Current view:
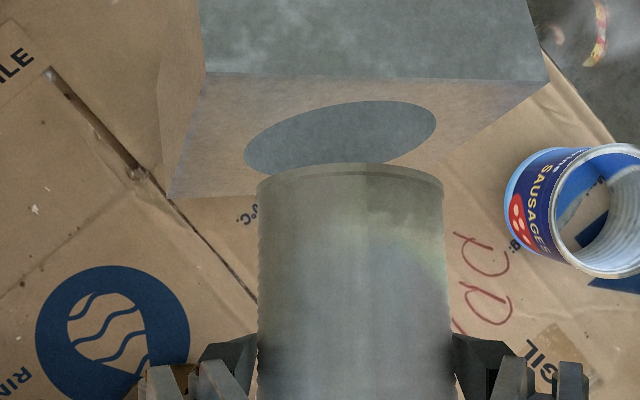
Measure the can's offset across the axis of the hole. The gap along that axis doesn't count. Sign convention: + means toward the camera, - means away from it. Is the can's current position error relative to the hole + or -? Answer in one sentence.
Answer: The error is -.
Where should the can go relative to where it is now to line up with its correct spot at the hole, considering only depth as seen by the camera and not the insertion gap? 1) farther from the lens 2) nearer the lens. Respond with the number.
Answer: 2
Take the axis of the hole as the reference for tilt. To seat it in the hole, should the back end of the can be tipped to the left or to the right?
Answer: right
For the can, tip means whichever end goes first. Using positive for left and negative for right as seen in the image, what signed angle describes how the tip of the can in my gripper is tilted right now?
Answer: -9.2°
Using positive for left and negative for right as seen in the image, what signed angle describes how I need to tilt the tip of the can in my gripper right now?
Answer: 9.2°
